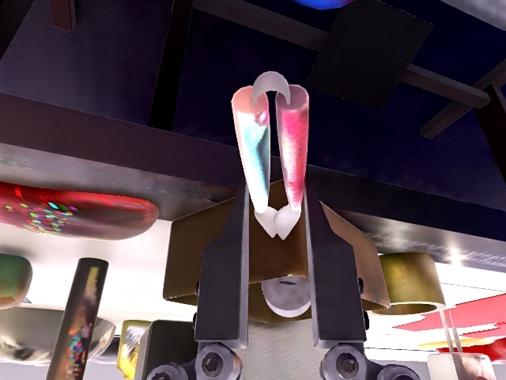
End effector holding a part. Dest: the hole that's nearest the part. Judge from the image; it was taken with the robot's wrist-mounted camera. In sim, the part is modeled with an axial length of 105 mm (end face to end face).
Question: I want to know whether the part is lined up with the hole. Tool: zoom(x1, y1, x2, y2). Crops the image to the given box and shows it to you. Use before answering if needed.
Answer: zoom(210, 180, 330, 300)
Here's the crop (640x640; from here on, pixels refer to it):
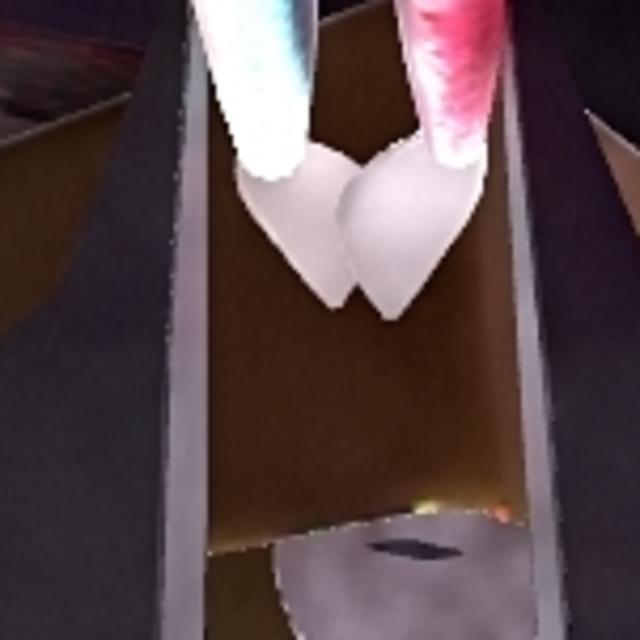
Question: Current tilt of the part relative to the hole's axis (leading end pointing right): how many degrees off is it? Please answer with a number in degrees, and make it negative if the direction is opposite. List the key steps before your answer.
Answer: Leading end at (363, 313)
50 mm back along its center line: (343, 50)
If it were straight, that would be at (325, 61)
The difference has a component of 17.8 px right
At about 13.64 px/mm, that's 17.8 / 13.64 = 1.3 mm
Its rear end leans asin(1.3 / 50) = 1° that way, so its leading end points left
Answer: -1
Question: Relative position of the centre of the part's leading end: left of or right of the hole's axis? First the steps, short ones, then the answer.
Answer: Leading end at (363, 313), hole at (415, 549)
Gap along the axis ≈ 92.1 mm
Pushed straight in, it lands at (398, 553)
Its miss has a component of 16.7 px left
Scale that way ≈ 7.09 px/mm
Offset = 16.7 / 7.09 = 2.4 mm
Answer: Left
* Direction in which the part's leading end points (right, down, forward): [0.09, 0.51, 0.85]
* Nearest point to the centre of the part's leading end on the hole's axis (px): (387, 307)
